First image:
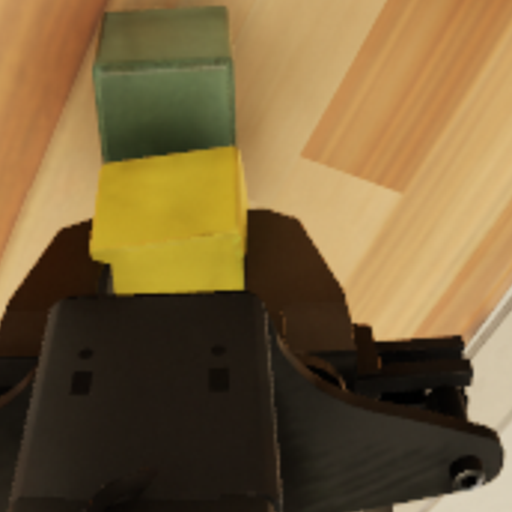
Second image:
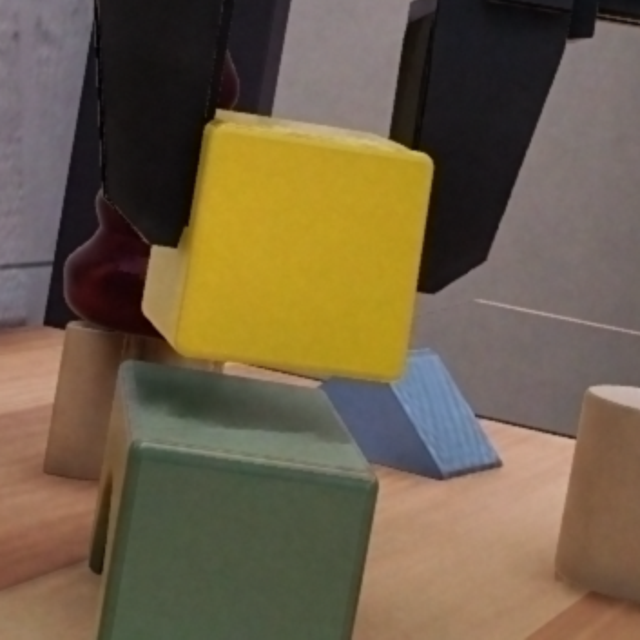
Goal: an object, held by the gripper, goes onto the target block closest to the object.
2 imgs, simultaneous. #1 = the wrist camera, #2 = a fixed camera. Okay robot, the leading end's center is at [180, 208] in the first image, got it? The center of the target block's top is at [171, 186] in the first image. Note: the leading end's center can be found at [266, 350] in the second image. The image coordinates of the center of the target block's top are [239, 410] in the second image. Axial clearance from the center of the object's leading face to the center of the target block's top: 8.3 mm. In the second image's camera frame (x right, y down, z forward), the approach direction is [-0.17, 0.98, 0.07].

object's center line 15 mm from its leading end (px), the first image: [179, 253]
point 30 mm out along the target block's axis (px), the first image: [168, 274]
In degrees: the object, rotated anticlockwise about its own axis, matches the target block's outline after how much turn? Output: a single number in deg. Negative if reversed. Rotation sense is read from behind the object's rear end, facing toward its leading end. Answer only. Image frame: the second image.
-6.9
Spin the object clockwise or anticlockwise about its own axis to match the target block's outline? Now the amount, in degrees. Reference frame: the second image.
6.9 degrees clockwise
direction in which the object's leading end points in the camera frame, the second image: [-0.17, 0.98, 0.08]
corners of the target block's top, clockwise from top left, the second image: [120, 355], [327, 387], [382, 475], [130, 438]
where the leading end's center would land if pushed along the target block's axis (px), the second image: [256, 412]
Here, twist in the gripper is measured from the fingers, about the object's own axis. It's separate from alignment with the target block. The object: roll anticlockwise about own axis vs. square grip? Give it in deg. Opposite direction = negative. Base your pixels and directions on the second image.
6.9
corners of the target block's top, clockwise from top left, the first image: [90, 68], [234, 61], [240, 288], [117, 292]
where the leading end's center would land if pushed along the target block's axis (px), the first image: [180, 186]
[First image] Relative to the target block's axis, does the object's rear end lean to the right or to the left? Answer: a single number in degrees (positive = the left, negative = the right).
0.3
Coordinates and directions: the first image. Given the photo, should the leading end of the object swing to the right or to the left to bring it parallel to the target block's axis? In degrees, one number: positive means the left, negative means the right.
0.3
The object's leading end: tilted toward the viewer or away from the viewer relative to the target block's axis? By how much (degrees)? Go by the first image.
0.6 degrees toward
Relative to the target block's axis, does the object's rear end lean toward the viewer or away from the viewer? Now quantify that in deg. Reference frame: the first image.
0.6 degrees away
